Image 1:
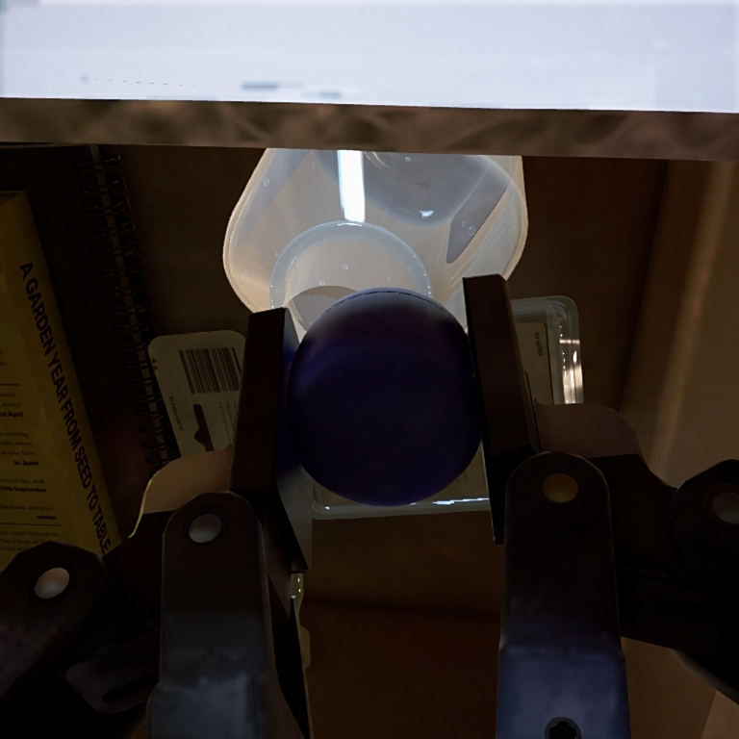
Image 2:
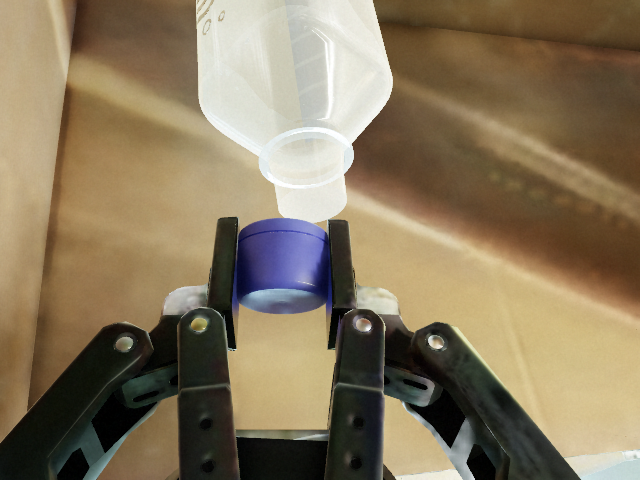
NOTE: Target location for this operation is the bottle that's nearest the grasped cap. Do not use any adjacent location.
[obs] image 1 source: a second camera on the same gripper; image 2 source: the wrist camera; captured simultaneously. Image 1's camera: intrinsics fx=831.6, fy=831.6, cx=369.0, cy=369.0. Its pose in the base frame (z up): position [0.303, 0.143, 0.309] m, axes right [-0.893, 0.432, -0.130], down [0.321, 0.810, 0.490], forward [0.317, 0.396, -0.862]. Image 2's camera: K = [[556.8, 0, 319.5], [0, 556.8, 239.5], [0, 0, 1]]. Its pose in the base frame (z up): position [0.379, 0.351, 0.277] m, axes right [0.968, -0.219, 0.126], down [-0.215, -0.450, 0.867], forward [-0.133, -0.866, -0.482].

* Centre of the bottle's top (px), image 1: x=335, y=343
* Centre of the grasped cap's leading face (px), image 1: x=386, y=367
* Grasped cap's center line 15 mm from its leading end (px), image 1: x=384, y=407
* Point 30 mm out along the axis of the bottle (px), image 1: x=302, y=435
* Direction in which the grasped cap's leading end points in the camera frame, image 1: [0.04, -0.40, 0.92]
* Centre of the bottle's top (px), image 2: x=312, y=205
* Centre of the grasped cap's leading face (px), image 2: x=283, y=237
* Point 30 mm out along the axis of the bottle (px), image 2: x=324, y=286
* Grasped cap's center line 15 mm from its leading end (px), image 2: x=282, y=281
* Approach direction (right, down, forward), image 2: [-0.13, -0.87, 0.48]
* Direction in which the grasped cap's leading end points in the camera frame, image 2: [-0.01, -0.91, 0.41]
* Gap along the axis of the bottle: 11 mm
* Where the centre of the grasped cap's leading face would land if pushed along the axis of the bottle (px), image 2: x=280, y=207
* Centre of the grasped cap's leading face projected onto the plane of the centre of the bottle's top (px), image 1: x=393, y=337
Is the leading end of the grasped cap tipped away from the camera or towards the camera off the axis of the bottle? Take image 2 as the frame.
Towards
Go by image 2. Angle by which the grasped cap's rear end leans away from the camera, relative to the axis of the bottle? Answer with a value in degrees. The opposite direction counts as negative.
5
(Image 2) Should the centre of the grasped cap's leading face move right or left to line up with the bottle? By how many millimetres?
11 mm right
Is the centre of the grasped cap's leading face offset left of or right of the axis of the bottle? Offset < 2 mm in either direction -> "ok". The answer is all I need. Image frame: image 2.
Left
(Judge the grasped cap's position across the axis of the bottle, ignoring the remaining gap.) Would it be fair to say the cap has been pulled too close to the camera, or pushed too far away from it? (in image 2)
pulled
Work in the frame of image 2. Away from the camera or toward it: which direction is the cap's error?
Toward the camera.
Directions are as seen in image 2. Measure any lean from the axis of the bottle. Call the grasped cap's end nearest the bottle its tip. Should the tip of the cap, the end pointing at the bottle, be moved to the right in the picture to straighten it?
No
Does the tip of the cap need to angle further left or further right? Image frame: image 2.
Further left
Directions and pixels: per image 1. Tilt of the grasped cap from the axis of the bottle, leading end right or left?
Left
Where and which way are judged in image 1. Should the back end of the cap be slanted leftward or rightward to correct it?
It should be slanted leftward.
